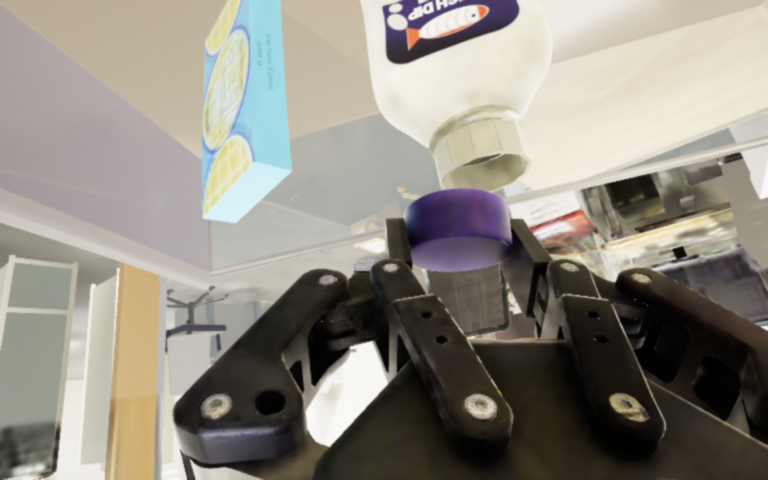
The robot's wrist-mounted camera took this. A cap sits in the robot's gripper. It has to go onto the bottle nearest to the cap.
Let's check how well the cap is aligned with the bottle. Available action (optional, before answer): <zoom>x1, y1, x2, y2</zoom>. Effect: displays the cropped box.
<zoom>280, 60, 580, 360</zoom>
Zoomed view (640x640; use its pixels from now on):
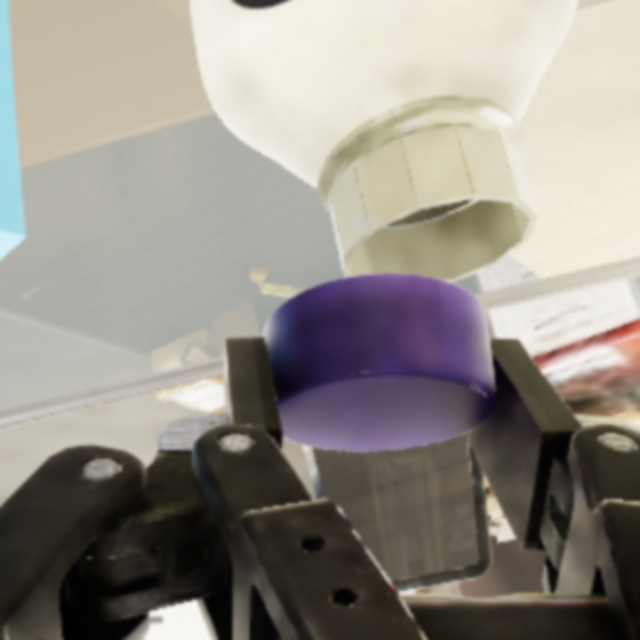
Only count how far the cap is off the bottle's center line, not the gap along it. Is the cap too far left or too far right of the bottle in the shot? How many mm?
Left, 15 mm
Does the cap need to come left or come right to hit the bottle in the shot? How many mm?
Right, 15 mm
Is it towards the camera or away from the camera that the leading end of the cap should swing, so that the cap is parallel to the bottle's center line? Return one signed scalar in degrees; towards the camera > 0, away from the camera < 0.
4
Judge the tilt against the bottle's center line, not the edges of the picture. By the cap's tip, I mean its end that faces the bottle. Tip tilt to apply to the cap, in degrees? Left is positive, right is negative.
+7°
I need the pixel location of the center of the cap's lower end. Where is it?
[371, 327]
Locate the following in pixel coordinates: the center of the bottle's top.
[438, 248]
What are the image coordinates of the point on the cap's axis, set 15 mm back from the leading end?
[377, 403]
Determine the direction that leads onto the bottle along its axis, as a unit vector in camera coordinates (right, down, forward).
[-0.15, -0.93, 0.33]
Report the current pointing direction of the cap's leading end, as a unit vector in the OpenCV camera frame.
[-0.01, -0.93, 0.37]
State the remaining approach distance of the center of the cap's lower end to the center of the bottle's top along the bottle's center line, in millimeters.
13 mm
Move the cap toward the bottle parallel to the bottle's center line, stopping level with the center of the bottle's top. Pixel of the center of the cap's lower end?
[357, 264]
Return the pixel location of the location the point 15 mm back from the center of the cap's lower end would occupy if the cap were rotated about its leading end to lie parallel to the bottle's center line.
[388, 403]
